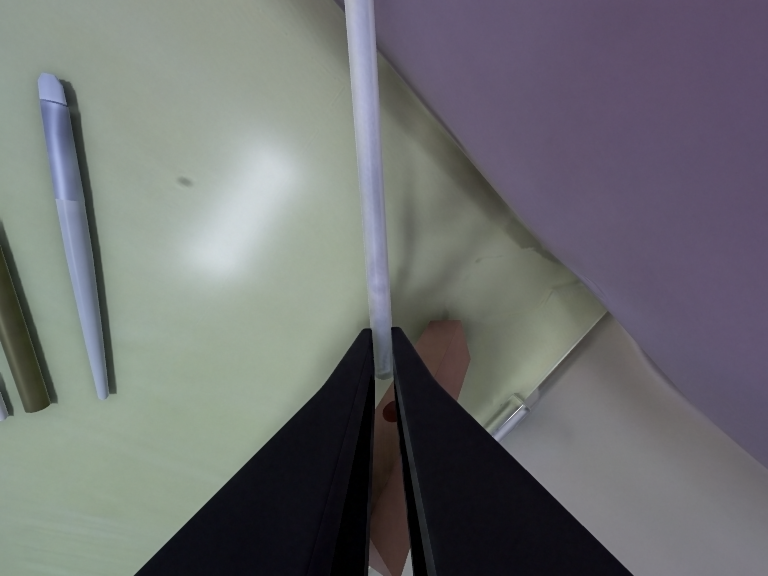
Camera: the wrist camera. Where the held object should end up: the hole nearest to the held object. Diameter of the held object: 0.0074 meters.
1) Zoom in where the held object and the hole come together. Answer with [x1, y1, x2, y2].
[300, 270, 490, 460]
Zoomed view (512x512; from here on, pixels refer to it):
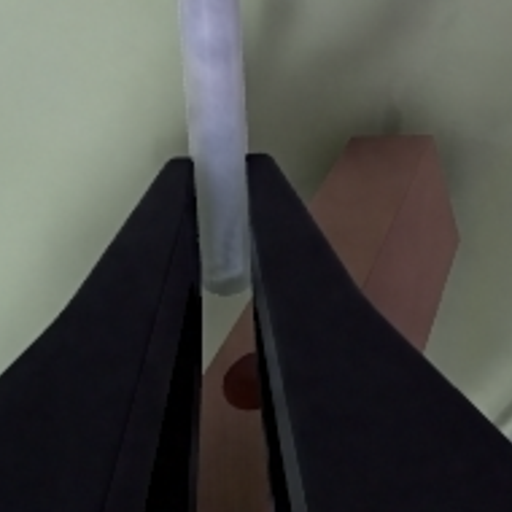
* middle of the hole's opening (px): [256, 378]
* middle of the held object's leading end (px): [227, 285]
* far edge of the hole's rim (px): [246, 353]
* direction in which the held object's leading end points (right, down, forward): [0.06, 0.97, 0.25]
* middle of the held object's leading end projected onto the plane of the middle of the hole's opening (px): [272, 394]
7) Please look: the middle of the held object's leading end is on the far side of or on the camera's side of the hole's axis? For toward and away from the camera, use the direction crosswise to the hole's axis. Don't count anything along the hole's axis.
camera's side
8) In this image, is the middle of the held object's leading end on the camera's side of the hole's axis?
yes
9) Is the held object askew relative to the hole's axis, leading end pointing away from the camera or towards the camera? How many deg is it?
towards, 1°
